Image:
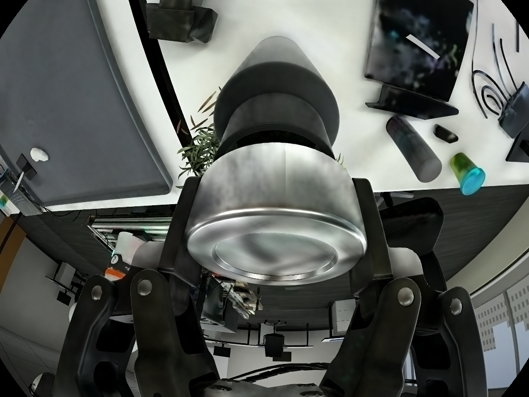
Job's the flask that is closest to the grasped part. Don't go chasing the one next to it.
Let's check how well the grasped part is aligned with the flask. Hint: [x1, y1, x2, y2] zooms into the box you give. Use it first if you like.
[140, 80, 390, 330]
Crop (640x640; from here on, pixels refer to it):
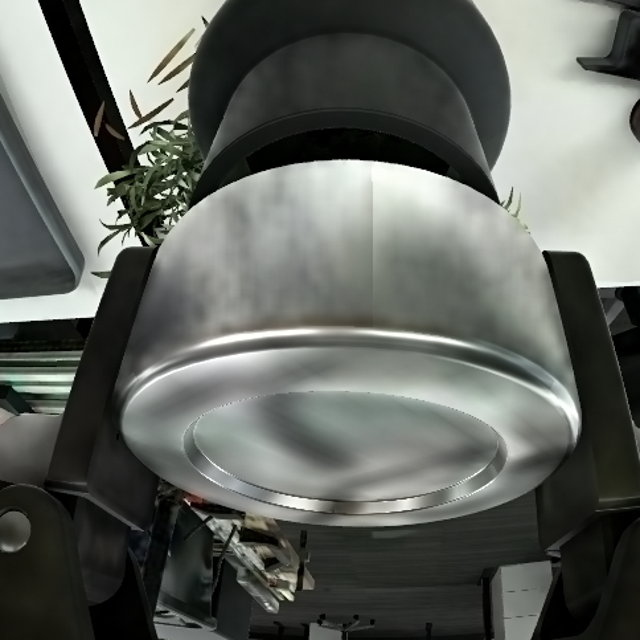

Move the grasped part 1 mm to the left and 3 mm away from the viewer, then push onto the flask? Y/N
No. That move goes the wrong way. Tilt the grasped part's back end 4° toward the viewer, pivoting on its leading end. Shift the grasped part 1 mm to the left and 3 mm toward the viewer. Then push it straight on.

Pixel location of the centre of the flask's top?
(344, 254)

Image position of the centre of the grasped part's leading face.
(350, 319)

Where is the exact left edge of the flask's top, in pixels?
(186, 250)

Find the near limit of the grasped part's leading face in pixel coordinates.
(356, 155)

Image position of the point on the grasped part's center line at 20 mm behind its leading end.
(344, 449)

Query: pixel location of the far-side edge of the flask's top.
(341, 353)

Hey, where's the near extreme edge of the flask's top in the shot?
(347, 106)

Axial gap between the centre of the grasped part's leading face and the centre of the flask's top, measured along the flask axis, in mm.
10 mm

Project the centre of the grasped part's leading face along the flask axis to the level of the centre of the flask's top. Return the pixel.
(351, 269)

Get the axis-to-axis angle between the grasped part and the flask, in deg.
4°
